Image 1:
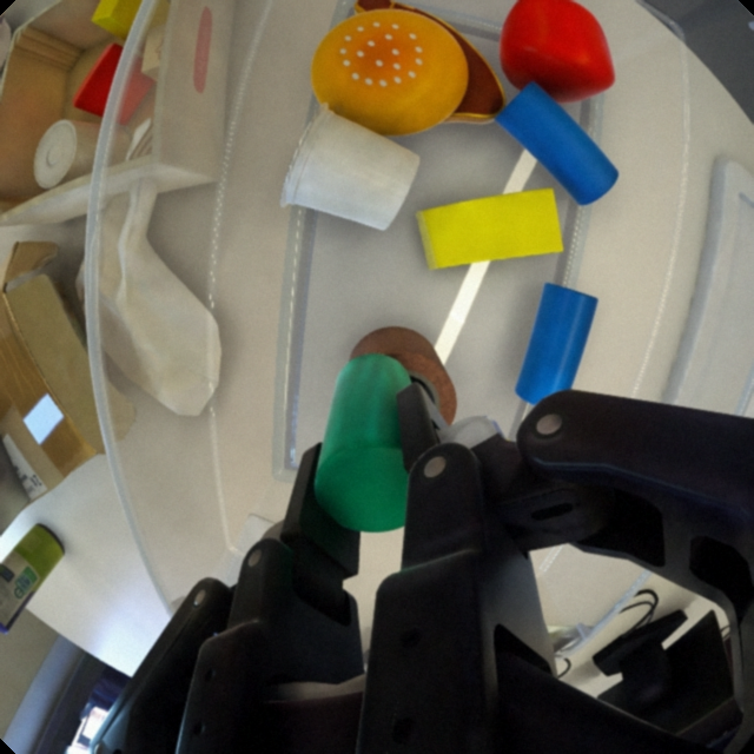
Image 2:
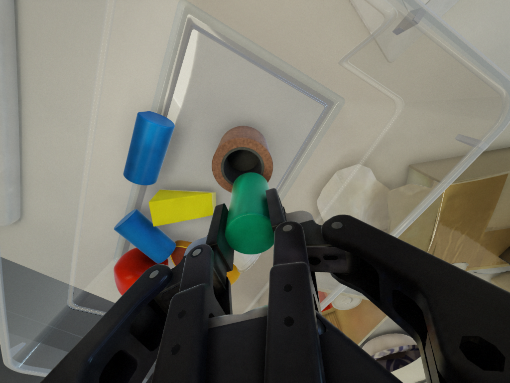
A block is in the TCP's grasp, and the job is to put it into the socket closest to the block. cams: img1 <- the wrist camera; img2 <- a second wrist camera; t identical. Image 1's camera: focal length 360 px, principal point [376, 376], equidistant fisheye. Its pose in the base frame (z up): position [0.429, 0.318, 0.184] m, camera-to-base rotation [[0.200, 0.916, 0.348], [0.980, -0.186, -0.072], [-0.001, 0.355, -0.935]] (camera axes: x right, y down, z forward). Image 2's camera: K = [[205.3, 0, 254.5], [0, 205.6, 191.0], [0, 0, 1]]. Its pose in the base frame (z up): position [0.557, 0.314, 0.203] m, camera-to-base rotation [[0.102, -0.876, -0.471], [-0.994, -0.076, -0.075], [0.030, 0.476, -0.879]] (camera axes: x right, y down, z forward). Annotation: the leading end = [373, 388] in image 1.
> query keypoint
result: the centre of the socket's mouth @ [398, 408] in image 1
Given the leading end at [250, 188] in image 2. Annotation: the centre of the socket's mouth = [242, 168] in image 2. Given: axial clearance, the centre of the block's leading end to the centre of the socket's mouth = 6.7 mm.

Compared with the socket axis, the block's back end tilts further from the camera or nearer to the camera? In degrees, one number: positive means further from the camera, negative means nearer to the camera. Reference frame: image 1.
1
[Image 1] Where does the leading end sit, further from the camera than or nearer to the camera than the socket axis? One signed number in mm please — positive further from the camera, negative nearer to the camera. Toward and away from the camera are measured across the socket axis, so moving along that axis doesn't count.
-12.5
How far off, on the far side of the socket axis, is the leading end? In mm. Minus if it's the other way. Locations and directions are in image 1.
-12.5
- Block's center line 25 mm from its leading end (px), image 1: [373, 420]
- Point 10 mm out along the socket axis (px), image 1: [399, 420]
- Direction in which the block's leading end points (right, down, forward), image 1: [-0.01, -0.37, 0.93]
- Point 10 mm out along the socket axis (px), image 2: [242, 173]
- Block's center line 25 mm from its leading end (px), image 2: [250, 204]
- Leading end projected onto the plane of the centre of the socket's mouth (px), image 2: [250, 184]
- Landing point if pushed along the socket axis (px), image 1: [373, 381]
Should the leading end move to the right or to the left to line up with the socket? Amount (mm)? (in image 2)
6.7 mm left
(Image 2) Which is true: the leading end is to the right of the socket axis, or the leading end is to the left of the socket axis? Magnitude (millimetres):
6.7 mm right
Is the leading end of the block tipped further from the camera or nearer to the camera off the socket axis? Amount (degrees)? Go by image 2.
1 deg further
